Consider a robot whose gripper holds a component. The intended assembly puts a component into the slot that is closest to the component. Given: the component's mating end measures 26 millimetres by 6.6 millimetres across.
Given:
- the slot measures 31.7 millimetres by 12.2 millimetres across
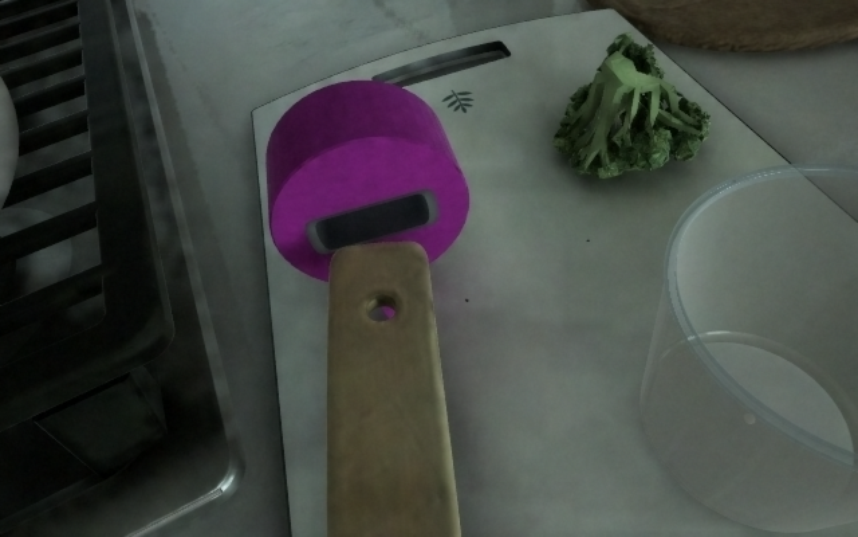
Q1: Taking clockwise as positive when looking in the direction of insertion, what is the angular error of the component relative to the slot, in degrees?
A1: 7°
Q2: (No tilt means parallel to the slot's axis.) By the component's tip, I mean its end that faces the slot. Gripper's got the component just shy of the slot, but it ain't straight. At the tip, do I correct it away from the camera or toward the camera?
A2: Away
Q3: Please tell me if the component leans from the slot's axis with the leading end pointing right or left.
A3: Right
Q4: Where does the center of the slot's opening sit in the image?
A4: (373, 222)
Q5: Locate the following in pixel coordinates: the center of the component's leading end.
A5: (378, 246)
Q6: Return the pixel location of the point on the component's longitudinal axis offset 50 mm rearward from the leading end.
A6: (388, 436)
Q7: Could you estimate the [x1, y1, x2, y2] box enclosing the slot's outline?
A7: [311, 191, 431, 251]
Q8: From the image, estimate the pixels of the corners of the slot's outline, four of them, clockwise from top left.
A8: (311, 223), (425, 191), (431, 222), (325, 251)
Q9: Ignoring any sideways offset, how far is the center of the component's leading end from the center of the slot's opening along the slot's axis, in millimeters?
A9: 9.2 mm
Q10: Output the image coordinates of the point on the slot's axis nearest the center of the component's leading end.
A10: (379, 246)
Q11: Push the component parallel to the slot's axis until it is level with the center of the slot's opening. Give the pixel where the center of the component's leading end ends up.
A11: (373, 222)
